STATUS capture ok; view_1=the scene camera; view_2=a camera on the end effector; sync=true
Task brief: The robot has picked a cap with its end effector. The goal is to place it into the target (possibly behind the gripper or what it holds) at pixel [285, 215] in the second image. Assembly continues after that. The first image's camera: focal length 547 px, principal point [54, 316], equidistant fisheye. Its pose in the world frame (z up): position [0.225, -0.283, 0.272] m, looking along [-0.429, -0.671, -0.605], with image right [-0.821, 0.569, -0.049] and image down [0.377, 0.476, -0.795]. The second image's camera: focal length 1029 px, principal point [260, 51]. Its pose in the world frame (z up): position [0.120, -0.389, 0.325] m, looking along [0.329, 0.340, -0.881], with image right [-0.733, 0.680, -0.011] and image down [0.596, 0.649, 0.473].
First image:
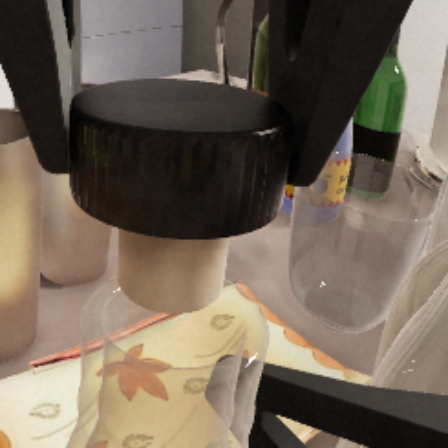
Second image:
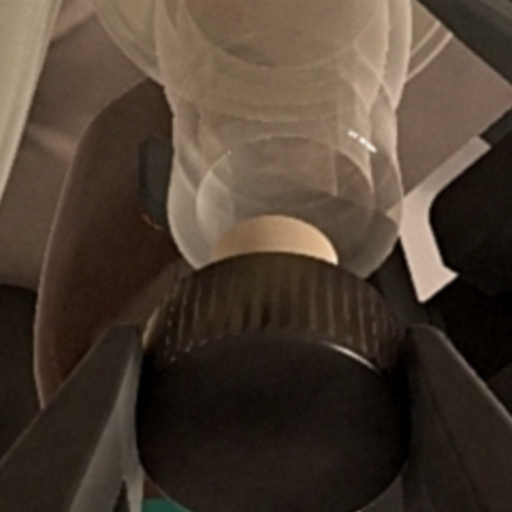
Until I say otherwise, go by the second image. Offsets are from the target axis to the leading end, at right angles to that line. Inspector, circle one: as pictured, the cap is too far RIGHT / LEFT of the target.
Left

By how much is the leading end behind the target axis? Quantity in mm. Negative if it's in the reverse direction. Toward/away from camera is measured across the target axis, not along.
2

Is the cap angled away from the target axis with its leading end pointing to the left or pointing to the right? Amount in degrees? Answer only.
0 deg

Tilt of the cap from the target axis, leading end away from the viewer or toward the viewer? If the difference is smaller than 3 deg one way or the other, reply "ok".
ok
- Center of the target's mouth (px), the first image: [176, 316]
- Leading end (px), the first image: [170, 285]
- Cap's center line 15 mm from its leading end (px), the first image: [176, 190]
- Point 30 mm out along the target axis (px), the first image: [191, 129]
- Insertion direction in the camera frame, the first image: [0.05, 0.79, 0.61]
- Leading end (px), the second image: [273, 262]
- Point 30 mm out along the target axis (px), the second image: [289, 398]
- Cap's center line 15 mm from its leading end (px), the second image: [273, 351]
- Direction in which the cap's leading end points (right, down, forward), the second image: [0.01, -0.46, 0.89]
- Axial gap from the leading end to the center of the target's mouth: 7 mm
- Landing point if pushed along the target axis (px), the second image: [273, 226]
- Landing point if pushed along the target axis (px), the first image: [166, 323]

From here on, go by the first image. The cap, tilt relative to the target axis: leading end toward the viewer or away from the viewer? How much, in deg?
1 deg toward

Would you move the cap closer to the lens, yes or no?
No

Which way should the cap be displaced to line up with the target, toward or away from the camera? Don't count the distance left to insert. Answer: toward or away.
away
